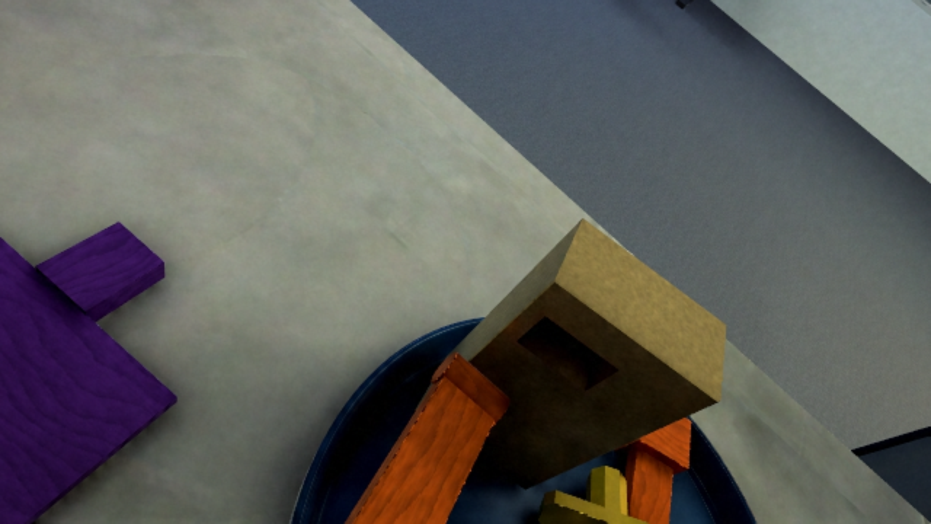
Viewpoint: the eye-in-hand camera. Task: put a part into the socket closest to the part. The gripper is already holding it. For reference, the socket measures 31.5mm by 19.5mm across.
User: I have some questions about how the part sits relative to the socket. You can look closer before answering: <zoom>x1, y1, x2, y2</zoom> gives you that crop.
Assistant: <zoom>250, 84, 690, 524</zoom>
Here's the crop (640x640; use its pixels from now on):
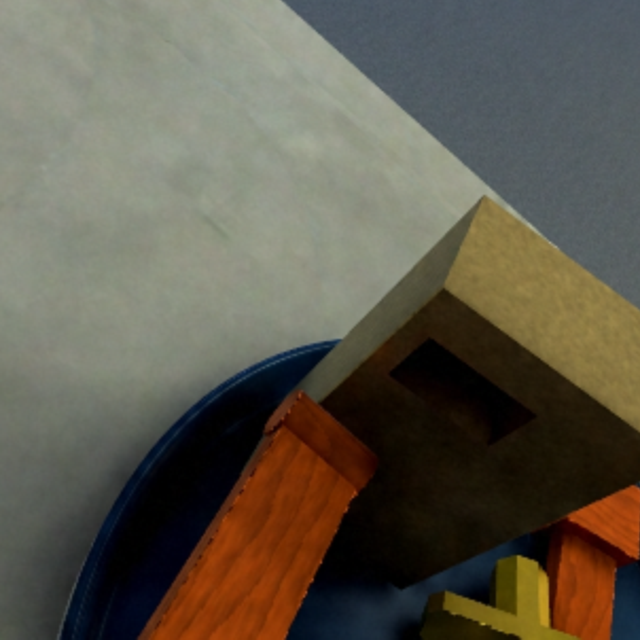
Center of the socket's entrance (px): [459, 394]
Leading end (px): [332, 424]
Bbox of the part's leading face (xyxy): [285, 384, 380, 462]
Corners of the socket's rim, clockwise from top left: [387, 373], [429, 337], [537, 416], [487, 447]
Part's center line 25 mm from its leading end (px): [288, 502]
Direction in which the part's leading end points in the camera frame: [0.42, -0.56, 0.72]
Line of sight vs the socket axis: 50 degrees
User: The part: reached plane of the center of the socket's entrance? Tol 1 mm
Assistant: No
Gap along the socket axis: 11.8 mm
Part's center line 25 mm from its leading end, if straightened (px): [290, 505]
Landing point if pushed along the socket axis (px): [349, 391]
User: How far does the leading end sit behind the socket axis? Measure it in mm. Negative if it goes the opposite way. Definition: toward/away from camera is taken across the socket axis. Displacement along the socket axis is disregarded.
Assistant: +17.6
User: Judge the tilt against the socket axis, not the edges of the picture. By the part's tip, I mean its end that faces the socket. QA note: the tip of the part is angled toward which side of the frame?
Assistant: Right
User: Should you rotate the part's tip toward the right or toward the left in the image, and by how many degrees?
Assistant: Toward the left, 2°
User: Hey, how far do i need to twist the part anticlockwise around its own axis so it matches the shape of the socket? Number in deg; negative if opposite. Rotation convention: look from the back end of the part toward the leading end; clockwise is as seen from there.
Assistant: +6
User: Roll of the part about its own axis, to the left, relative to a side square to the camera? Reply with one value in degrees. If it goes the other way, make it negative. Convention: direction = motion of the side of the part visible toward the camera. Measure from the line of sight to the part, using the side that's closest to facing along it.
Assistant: -18
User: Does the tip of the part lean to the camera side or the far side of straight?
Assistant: It leans to the far side, by 2°.
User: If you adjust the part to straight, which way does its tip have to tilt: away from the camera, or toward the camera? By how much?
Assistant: Toward the camera, 2 degrees
